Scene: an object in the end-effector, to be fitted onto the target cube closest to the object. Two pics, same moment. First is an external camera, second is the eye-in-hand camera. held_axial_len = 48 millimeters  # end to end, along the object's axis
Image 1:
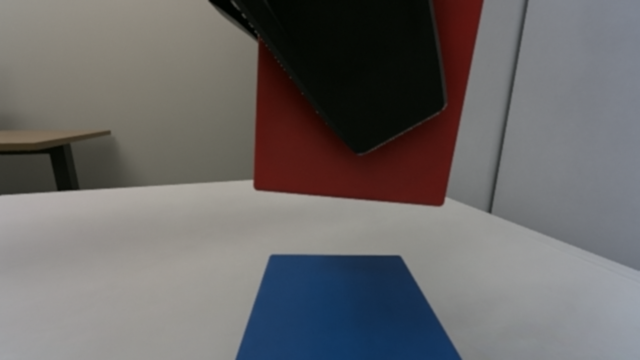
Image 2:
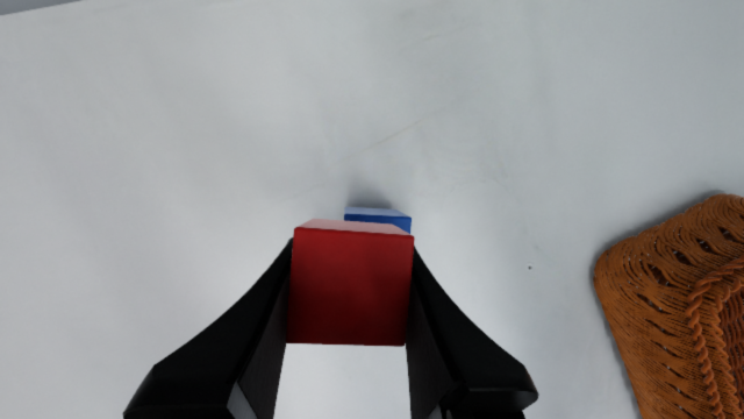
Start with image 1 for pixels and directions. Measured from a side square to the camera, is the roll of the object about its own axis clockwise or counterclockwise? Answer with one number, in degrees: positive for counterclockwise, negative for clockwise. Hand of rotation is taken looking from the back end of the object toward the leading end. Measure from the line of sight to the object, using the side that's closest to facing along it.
5.0

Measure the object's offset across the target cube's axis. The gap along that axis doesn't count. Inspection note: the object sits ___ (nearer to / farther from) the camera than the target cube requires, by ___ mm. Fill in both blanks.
Farther from, 19 mm

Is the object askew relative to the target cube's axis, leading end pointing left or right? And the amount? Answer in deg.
left, 4.0 degrees

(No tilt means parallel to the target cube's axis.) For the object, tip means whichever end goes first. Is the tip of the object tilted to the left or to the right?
The tip is tilted to the left.

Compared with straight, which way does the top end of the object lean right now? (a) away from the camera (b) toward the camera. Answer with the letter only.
a

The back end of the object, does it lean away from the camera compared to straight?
Yes
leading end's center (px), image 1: (342, 178)
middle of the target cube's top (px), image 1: (341, 296)
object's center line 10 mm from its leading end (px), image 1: (345, 147)
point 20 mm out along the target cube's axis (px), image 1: (344, 230)
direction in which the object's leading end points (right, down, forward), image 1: [-0.09, 0.97, 0.22]
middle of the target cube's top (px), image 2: (376, 248)
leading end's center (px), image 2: (350, 259)
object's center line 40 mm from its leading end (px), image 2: (351, 282)
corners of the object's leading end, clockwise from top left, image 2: (312, 217), (393, 224), (387, 300), (306, 296)
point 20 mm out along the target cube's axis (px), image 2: (380, 257)
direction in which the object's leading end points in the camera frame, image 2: [-0.09, -0.04, 0.99]
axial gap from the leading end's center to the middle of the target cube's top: 29 mm
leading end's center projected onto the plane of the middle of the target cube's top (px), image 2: (349, 246)
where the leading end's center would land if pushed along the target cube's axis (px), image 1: (339, 260)

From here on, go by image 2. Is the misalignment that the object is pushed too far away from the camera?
No

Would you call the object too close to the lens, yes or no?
Yes
